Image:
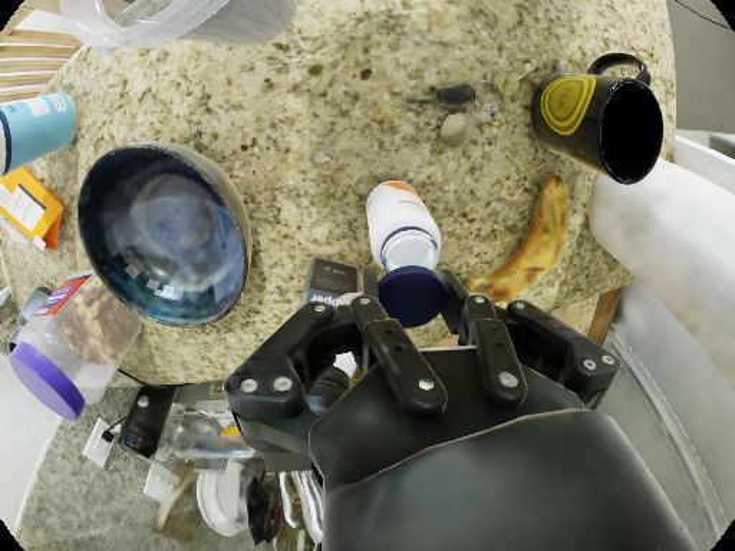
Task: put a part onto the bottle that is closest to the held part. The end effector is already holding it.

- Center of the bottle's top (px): [412, 261]
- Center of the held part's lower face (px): [409, 295]
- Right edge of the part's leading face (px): [443, 285]
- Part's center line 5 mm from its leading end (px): [410, 301]
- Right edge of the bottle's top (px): [436, 254]
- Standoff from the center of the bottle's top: 35.2 mm
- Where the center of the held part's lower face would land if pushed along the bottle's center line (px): [400, 261]
